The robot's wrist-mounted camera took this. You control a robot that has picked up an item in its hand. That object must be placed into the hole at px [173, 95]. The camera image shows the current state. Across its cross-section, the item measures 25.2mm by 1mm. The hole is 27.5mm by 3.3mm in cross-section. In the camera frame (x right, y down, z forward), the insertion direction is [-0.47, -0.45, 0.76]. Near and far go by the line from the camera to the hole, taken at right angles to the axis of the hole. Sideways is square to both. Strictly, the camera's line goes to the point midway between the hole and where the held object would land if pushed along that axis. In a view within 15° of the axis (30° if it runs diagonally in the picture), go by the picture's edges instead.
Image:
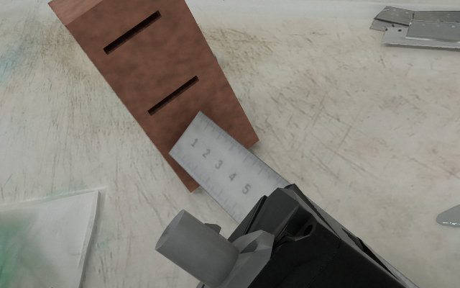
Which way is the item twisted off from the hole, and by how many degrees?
Counterclockwise, 19°

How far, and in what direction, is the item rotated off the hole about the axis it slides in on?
19 degrees counterclockwise

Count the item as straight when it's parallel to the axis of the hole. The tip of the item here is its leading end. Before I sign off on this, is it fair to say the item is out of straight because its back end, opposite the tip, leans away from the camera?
Yes

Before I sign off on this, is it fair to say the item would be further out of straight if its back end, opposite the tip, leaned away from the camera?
Yes

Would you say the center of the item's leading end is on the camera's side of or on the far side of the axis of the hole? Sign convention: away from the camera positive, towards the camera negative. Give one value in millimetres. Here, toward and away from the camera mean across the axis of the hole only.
16.7

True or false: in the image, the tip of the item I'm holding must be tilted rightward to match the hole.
True

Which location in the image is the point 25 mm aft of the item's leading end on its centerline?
[213, 158]

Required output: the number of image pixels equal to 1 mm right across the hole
2.2

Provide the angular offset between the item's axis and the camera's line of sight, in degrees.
43

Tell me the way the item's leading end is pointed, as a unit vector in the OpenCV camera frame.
[-0.57, -0.47, 0.67]

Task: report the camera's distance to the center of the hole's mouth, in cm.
22.1 cm

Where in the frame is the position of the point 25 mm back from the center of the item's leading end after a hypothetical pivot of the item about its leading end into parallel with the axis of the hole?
[207, 157]

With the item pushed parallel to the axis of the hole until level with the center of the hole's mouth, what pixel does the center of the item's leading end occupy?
[181, 129]
